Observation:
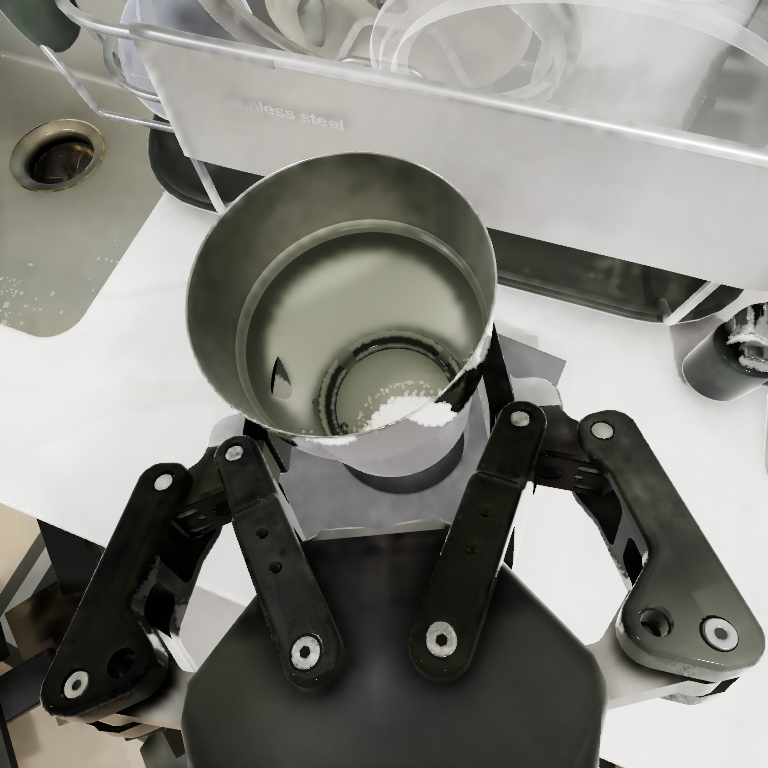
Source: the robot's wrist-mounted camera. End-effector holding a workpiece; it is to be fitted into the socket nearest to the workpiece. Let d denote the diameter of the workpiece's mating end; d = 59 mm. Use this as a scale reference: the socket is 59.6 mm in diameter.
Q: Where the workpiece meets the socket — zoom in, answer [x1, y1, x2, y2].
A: [230, 210, 620, 600]
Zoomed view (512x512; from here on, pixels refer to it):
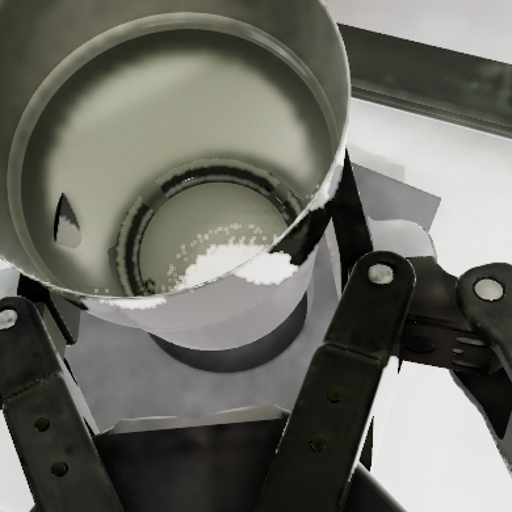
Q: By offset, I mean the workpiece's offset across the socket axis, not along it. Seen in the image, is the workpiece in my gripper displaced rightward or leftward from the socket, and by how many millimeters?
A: Leftward, 2.5 mm
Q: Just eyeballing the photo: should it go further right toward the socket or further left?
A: It should go further right.
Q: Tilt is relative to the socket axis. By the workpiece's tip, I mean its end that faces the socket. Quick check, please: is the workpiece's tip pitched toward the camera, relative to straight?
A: No
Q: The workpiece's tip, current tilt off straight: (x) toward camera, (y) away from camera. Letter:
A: y
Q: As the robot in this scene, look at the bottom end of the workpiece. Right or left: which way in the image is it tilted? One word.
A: right
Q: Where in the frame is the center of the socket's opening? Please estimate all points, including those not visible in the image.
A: (223, 283)
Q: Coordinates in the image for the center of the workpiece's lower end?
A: (215, 254)
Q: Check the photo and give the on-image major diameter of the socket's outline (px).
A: 179
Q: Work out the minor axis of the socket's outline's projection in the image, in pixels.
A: 170
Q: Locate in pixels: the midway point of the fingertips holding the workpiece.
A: (194, 172)
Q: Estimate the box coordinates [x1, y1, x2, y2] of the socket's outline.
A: [134, 201, 313, 372]
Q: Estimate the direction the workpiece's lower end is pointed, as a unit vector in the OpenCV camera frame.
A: [0.15, 0.30, 0.94]
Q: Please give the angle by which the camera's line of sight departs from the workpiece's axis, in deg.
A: 17
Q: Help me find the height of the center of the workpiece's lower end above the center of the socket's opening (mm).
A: 29.8
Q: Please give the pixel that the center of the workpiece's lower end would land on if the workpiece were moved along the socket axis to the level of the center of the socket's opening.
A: (216, 285)
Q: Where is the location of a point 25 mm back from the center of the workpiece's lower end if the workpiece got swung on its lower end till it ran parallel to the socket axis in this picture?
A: (215, 222)
